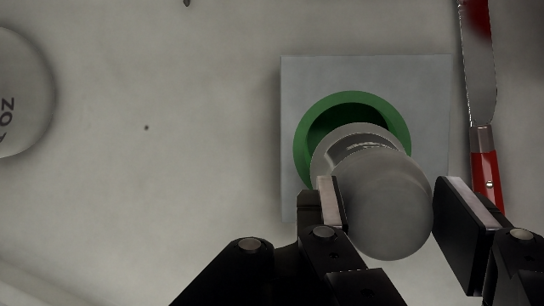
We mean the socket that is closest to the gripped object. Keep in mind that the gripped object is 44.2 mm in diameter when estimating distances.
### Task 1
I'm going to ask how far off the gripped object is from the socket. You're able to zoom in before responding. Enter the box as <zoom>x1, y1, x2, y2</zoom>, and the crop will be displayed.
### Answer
<zoom>260, 30, 450, 220</zoom>
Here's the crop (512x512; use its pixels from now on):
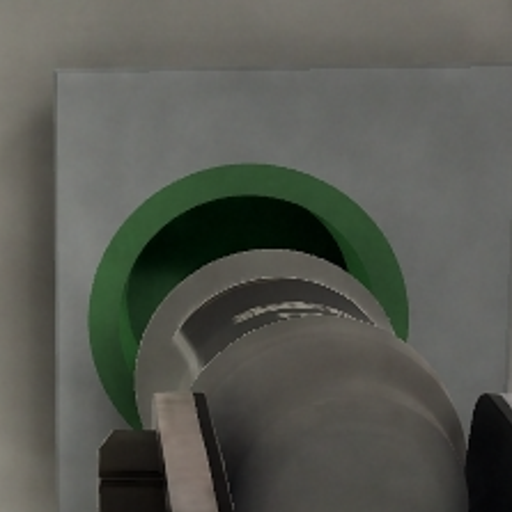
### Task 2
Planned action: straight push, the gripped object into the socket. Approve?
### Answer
Not yet. Swing the gripped object's back end 5 degrees left and 3 degrees up in the image, pivoting on its leading end. Move the gripped object 2.3 mm left and 6.1 mm up in the image. Then slide it straight in.
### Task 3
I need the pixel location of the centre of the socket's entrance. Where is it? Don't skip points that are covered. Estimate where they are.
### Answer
(246, 322)
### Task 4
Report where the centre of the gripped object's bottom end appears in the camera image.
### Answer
(266, 378)
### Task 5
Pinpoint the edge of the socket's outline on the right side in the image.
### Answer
(376, 324)
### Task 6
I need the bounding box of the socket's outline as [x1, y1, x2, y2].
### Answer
[119, 195, 376, 446]
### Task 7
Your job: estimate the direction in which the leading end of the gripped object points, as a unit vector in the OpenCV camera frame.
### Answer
[0.03, -0.20, 0.98]
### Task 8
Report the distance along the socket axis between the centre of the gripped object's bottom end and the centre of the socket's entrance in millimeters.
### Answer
Unclear from nearly end-on: probably 7 to 33 mm. A side view would settle it.
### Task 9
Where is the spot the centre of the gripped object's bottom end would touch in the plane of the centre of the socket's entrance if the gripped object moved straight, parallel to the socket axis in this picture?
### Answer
(257, 354)
